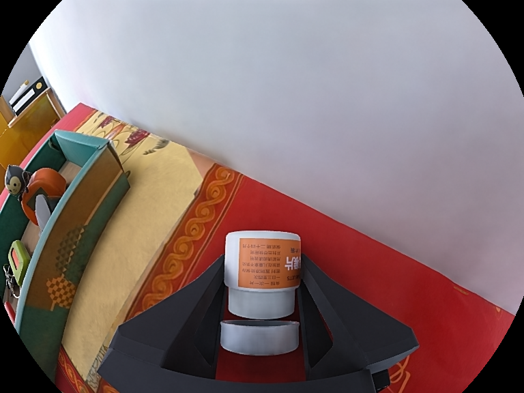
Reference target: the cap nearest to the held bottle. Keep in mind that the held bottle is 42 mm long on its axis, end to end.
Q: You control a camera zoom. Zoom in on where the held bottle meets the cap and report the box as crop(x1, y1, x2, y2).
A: crop(180, 210, 330, 360)
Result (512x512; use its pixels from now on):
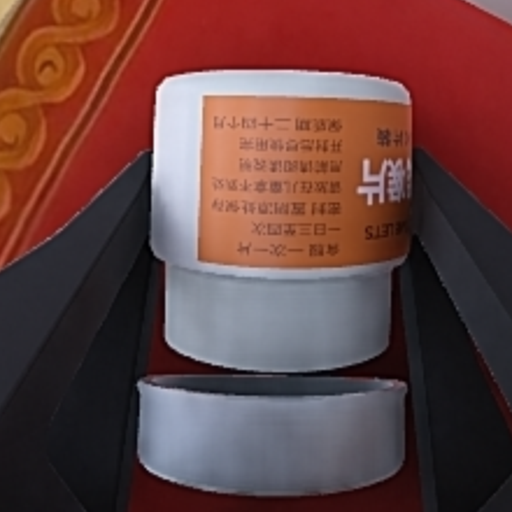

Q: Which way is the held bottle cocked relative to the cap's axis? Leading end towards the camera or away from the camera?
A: Away

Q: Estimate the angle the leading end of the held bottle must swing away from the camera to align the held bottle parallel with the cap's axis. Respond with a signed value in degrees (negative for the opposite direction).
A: -15.0

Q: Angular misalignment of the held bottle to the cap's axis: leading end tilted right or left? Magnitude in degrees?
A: Left, 0.5°

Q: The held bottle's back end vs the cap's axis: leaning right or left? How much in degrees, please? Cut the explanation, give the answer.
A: Right, 0.5°

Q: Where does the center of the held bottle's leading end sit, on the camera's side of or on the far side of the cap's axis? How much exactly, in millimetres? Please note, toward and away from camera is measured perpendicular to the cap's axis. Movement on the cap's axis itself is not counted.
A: Unclear from this view: probably between 8 mm to the camera's side and 10 mm to the far side. I'd look again from closer, or from another side.

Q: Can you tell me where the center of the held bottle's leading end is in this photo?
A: (277, 337)

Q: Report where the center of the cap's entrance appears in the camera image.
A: (272, 384)

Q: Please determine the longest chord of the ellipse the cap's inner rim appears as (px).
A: 240 px

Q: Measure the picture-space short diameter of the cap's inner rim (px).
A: 20 px

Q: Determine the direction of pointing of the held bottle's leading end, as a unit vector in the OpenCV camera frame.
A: [-0.03, 0.95, -0.30]

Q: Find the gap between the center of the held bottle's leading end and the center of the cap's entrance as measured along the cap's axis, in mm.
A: 8 mm

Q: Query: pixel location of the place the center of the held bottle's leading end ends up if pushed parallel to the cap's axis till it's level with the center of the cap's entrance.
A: (276, 384)
